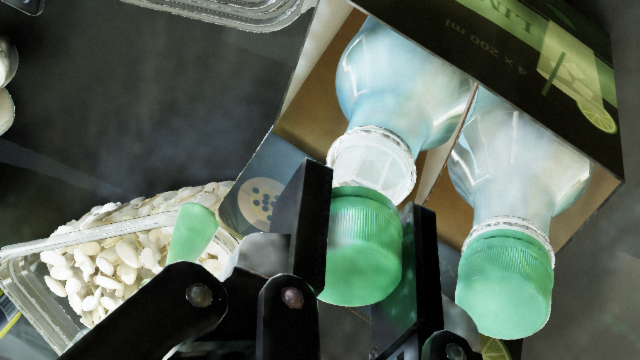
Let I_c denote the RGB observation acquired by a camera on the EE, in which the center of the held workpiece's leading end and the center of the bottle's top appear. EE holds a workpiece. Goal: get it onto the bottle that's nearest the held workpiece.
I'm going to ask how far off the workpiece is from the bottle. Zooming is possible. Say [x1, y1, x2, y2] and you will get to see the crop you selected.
[280, 140, 430, 290]
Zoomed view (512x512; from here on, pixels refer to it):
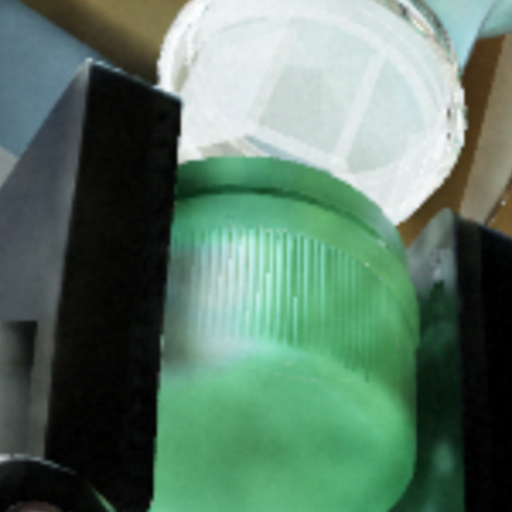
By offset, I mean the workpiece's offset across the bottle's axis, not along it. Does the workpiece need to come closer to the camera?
No.
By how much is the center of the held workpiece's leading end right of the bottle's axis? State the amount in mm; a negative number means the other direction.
0.4
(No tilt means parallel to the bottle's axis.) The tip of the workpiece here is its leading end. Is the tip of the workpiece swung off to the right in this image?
No.
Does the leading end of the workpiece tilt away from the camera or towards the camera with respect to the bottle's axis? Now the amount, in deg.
Towards, 4°
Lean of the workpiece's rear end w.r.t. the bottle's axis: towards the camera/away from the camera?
Away
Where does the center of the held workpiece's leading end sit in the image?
(244, 270)
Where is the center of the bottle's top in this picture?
(255, 230)
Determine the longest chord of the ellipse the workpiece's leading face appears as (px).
328 px
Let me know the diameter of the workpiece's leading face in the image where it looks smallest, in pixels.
221 px
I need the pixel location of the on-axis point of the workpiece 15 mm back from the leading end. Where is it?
(238, 425)
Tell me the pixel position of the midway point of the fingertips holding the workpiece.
(248, 225)
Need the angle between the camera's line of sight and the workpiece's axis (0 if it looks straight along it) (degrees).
47°
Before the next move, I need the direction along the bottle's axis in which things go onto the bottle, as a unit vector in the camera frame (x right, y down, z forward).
[0.29, -0.57, 0.77]
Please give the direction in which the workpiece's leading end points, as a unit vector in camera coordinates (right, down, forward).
[0.06, -0.69, 0.72]
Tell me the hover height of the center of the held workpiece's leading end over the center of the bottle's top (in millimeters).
5.5 mm
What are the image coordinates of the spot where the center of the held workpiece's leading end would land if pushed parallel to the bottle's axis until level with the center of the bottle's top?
(262, 226)
